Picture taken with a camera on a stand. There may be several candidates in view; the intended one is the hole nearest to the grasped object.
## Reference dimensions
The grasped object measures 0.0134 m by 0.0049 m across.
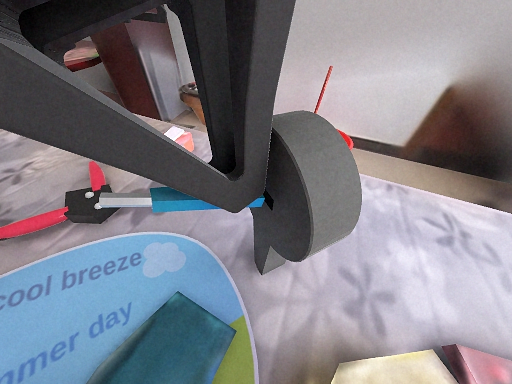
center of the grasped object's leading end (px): (256, 191)
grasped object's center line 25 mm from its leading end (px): (197, 196)
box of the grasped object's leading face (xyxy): [248, 178, 265, 206]
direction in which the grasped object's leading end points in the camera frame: [0.86, -0.06, 0.50]
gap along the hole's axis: 3.3 mm
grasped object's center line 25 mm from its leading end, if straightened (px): (198, 211)
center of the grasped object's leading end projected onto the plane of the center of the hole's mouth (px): (263, 189)
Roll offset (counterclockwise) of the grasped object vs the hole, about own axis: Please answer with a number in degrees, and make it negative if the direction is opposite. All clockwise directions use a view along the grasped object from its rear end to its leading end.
1
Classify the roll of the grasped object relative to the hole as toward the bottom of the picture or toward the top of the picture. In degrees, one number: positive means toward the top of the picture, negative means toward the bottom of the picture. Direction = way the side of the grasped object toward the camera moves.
1
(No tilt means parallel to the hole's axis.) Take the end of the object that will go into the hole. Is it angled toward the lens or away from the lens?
Away from the lens
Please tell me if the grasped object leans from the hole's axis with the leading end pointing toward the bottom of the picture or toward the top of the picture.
down
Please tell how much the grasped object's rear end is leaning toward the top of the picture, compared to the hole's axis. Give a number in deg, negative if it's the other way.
13
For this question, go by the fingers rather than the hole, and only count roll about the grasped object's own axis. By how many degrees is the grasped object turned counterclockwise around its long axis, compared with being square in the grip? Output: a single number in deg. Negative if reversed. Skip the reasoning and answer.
-13
